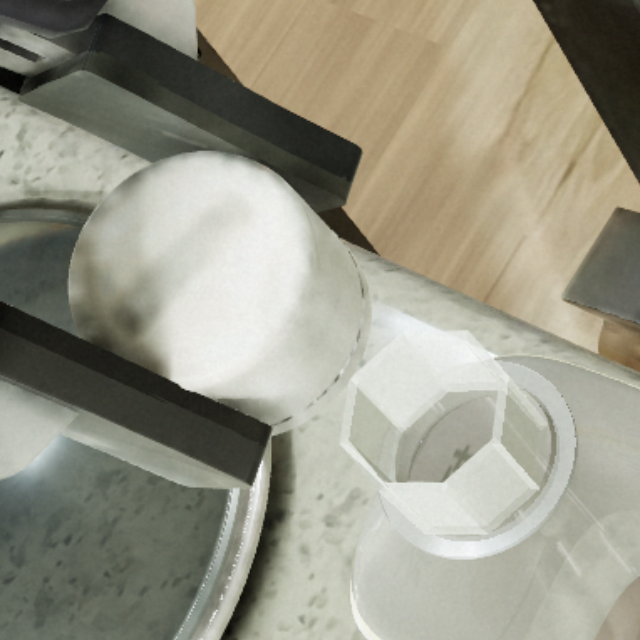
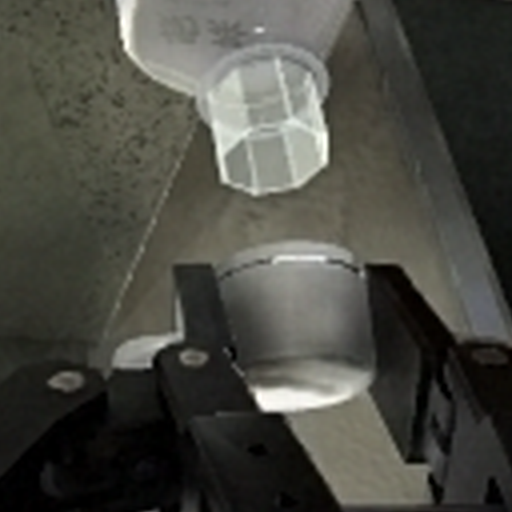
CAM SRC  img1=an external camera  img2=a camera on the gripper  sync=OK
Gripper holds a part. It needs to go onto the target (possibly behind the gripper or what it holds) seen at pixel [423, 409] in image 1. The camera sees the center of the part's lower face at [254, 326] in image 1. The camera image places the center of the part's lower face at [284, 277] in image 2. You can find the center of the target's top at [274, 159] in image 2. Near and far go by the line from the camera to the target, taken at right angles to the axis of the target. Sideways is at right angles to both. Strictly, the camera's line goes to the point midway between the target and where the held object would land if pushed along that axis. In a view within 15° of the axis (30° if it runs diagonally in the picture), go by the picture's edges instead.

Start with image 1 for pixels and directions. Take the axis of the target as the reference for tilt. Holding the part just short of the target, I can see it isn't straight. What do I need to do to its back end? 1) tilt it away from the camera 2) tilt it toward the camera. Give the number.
1
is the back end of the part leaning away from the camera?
no
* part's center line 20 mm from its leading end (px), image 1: [198, 272]
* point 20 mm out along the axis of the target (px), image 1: [371, 351]
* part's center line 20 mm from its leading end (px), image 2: [292, 375]
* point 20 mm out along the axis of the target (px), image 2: [290, 231]
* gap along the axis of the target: 36.4 mm
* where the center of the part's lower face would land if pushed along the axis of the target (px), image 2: [255, 136]
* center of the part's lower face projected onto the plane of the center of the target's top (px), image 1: [362, 433]
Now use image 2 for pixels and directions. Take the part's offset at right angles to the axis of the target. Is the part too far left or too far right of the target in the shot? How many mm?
Left, 3.1 mm
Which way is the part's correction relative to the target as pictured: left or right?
Right
